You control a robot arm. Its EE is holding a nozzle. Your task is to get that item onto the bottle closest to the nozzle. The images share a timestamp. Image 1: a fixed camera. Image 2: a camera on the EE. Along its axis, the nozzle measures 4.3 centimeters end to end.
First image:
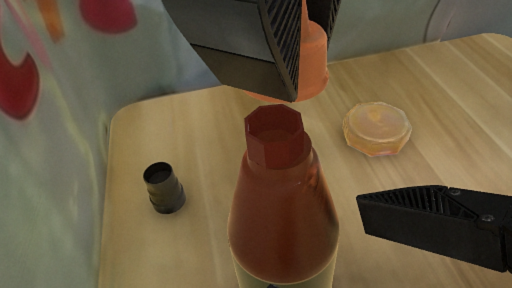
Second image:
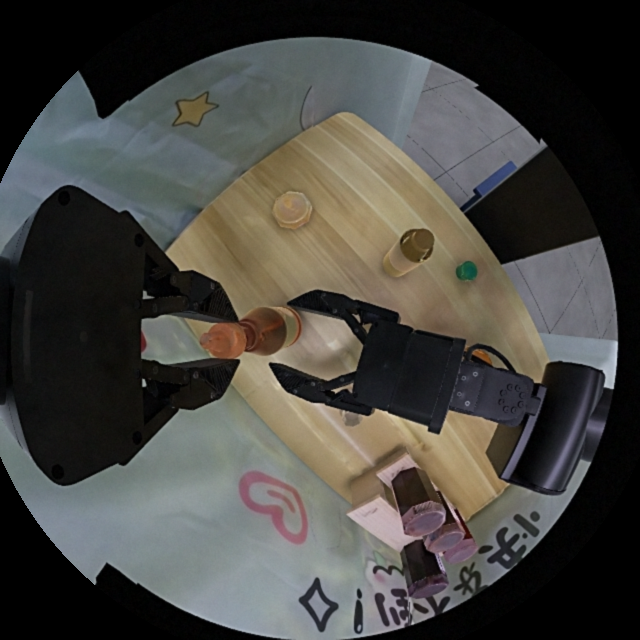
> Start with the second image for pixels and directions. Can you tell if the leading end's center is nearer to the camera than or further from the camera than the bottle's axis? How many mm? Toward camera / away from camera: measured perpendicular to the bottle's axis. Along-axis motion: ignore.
nearer, 4.2 mm

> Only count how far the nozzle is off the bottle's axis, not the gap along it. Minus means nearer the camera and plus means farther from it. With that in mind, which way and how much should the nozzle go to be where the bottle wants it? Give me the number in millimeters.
+4.2 mm

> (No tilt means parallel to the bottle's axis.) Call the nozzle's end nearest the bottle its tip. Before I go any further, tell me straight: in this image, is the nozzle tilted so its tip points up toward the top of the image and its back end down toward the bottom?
No

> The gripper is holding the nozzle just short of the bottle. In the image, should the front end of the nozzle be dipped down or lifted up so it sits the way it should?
up
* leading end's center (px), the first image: (282, 78)
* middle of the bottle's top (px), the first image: (273, 123)
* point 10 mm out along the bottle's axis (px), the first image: (272, 104)
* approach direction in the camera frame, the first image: [0.08, 0.69, 0.72]
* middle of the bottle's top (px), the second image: (236, 339)
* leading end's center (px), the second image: (229, 340)
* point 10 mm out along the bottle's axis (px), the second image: (231, 340)
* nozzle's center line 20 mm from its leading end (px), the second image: (218, 340)
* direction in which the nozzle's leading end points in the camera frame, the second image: [0.08, 0.08, 0.99]
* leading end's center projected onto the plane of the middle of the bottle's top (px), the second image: (239, 337)
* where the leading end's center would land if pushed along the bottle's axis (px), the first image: (284, 123)
